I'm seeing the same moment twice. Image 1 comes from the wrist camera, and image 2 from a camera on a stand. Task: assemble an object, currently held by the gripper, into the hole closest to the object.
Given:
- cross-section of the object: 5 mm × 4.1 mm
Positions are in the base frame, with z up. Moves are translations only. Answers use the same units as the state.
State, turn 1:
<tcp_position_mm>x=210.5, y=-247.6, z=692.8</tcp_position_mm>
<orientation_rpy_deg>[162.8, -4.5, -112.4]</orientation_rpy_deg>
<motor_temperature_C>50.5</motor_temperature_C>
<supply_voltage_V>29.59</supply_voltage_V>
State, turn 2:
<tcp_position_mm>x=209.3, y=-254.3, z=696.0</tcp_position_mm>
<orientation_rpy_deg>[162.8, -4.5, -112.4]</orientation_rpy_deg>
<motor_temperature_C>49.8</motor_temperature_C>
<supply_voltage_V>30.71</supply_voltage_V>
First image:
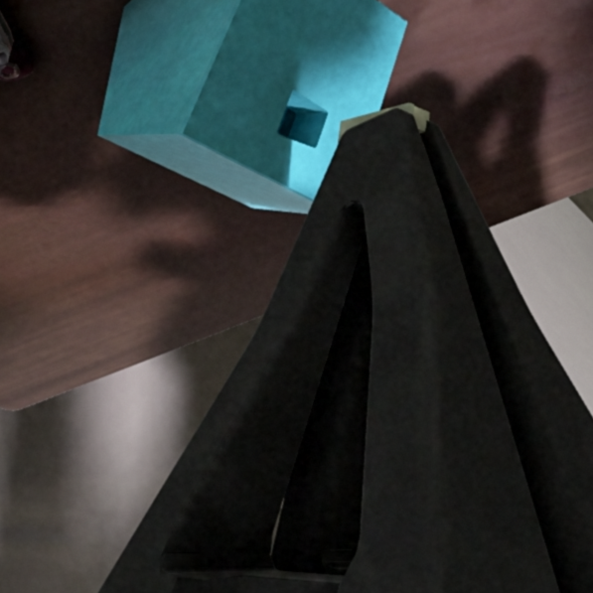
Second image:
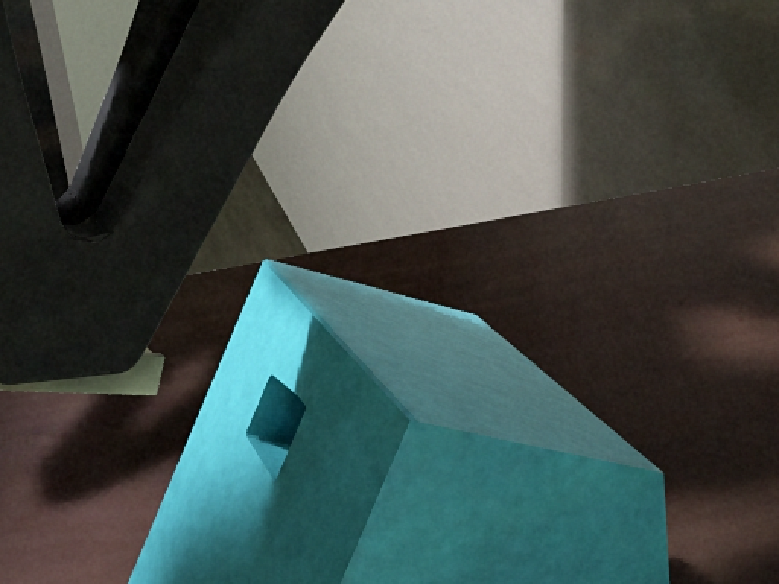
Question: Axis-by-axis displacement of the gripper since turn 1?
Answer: x=-1.2, y=-6.7, z=3.2

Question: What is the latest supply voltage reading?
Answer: 30.71 V

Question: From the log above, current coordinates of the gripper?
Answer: x=209.3, y=-254.3, z=696.0
